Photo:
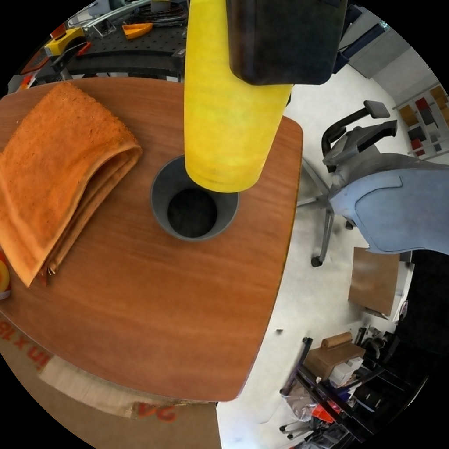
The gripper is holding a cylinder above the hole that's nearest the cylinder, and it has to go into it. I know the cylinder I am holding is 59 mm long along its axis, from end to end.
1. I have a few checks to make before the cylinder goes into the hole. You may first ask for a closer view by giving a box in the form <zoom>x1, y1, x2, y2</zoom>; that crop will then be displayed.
<zoom>90, 60, 360, 330</zoom>
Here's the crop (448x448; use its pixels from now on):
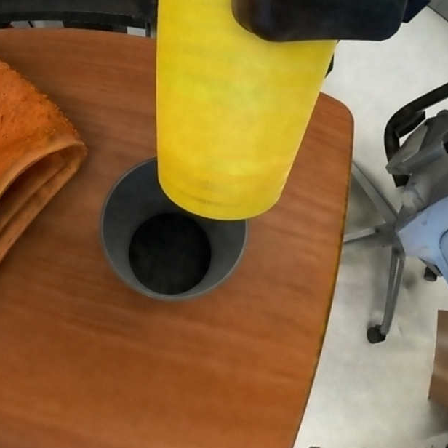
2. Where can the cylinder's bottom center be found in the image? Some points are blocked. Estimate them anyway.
(221, 173)
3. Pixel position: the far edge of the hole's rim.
(198, 161)
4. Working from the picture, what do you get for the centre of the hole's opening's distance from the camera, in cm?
8.5 cm
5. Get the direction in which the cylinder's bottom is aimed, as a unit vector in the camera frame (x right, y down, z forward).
[-0.13, 0.50, 0.86]
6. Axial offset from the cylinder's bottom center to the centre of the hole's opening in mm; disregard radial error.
Can't tell exactly when looking along the axis: roughly 10 to 21 mm. A look from the side would settle it.
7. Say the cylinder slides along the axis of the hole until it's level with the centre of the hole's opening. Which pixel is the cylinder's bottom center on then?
(209, 198)
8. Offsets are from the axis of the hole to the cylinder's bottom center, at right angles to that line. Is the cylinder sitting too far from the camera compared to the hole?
Yes
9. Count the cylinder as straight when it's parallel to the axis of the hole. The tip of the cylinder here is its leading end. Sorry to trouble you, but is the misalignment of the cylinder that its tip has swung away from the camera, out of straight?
No
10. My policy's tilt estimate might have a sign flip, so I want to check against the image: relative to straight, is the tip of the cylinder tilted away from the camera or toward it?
The tip is tilted toward the camera.
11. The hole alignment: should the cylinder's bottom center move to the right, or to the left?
left
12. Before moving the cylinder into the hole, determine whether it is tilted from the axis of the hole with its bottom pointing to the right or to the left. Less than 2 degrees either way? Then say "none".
right
